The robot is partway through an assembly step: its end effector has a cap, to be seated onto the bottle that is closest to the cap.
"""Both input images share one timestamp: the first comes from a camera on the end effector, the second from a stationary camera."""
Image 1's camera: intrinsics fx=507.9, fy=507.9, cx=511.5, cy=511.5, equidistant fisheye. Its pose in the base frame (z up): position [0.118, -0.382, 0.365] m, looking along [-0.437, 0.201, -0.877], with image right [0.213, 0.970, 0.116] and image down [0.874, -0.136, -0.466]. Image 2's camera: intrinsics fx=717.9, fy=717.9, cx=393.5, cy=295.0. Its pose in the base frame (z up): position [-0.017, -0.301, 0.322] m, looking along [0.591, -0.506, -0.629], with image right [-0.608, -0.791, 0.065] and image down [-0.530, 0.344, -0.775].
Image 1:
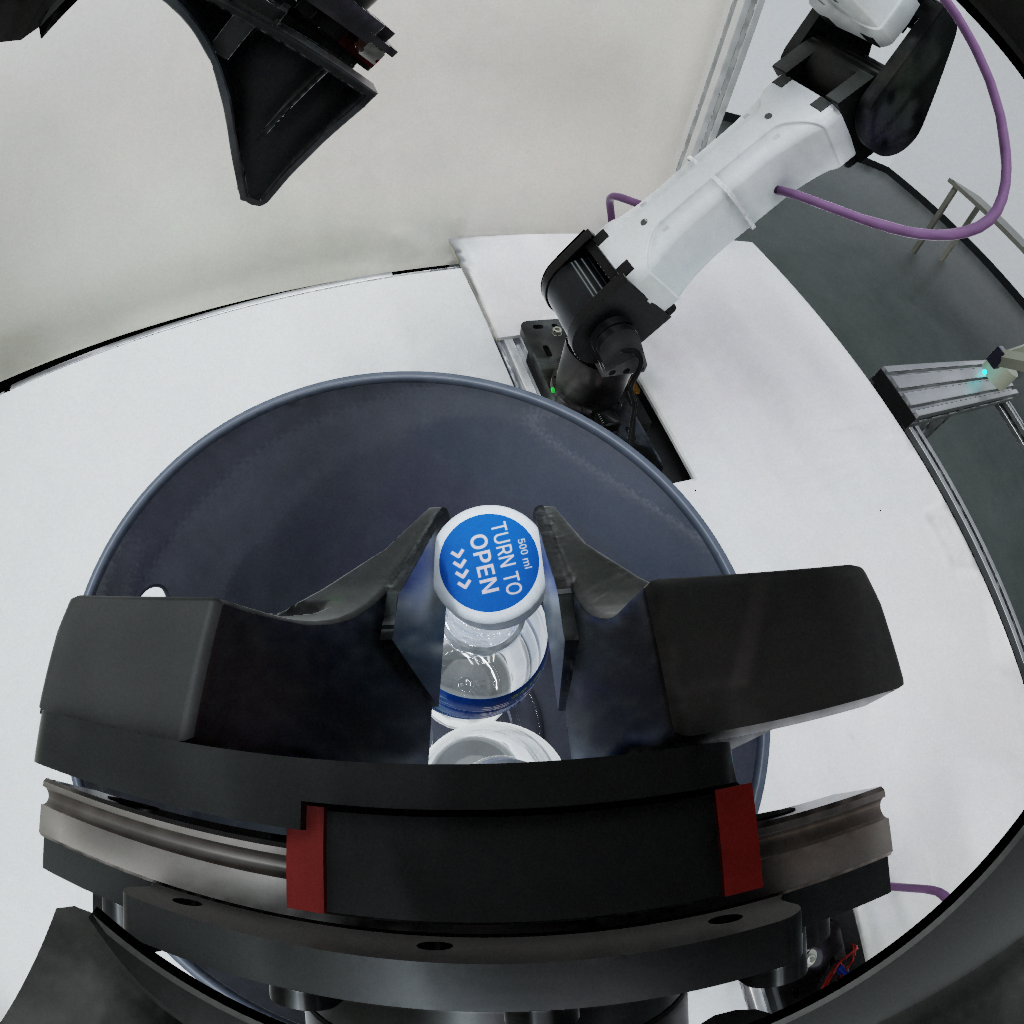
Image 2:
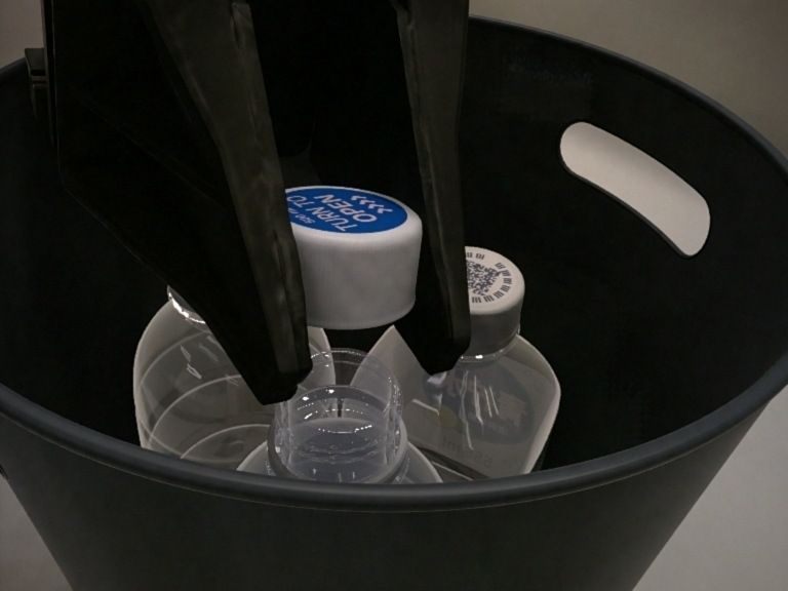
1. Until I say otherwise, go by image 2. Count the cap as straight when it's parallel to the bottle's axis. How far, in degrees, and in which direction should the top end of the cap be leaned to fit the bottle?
3° to the left
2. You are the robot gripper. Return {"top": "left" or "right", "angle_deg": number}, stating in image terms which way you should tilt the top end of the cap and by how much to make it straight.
{"top": "left", "angle_deg": 3}
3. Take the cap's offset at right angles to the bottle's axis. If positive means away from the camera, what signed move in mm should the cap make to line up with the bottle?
-1.9 mm
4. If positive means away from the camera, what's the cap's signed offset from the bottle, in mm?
+1.9 mm
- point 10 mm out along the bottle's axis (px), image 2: (340, 352)
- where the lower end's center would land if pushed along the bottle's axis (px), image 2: (332, 380)
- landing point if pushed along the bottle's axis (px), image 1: (486, 600)
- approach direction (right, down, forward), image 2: [-0.06, 0.77, 0.63]
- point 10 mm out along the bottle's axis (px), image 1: (487, 583)
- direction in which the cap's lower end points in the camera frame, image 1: [0.03, 0.29, 0.96]
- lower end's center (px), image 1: (493, 573)
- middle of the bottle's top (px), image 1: (484, 593)
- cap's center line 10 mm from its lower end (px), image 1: (490, 566)
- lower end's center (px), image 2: (334, 291)
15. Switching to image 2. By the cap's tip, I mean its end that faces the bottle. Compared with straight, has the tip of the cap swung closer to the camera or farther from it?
closer
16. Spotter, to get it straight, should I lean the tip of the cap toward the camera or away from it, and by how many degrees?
Away from the camera, 14°
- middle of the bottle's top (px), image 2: (339, 387)
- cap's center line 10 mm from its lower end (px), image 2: (337, 242)
